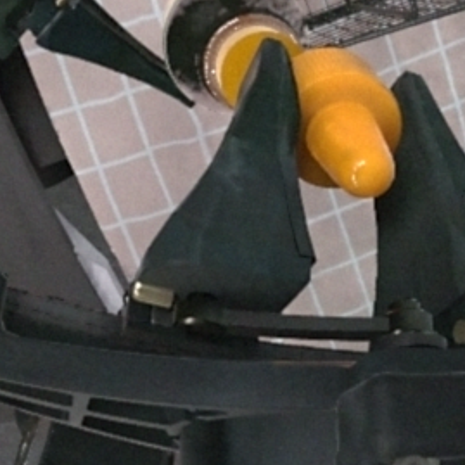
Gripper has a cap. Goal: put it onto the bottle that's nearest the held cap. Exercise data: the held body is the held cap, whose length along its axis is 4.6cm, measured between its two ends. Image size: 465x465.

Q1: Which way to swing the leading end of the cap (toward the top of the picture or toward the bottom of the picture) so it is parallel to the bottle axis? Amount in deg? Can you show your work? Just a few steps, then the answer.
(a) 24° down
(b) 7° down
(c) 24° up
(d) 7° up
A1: Leading end at (324, 106)
30 mm back along its center line: (351, 150)
If it were straight, that would be at (358, 134)
The difference has a component of 16.1 px toward the bottom of the picture
At about 4.4 px/mm, that's 16.1 / 4.4 = 3.7 mm
Its rear end leans asin(3.7 / 30) = 7° that way, so its leading end points toward the top of the picture
=> b

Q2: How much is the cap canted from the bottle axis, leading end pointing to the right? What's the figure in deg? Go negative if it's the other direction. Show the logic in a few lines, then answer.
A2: Leading end at (324, 106)
30 mm back along its center line: (351, 150)
If it were straight, that would be at (358, 134)
The difference has a component of 6.0 px to the left
At about 4.47 px/mm, that's 6.0 / 4.47 = 1.3 mm
Its rear end leans asin(1.3 / 30) = 2° that way, so its leading end points to the right
=> 2

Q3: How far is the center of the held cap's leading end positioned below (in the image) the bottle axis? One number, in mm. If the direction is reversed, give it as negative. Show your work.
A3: Leading end at (324, 106), bottle at (265, 75)
Gap along the axis ≈ 19.3 mm
Pushed straight on, it lands at (308, 92)
Its miss has a component of 18.1 px toward the bottom of the picture
Scale that way ≈ 3.44 px/mm
Offset = 18.1 / 3.44 = 5.3 mm
=> 5.3
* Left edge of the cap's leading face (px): (262, 107)
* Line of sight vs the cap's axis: 22°
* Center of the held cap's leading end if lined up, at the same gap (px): (277, 88)
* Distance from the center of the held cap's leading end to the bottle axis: 13.4 mm
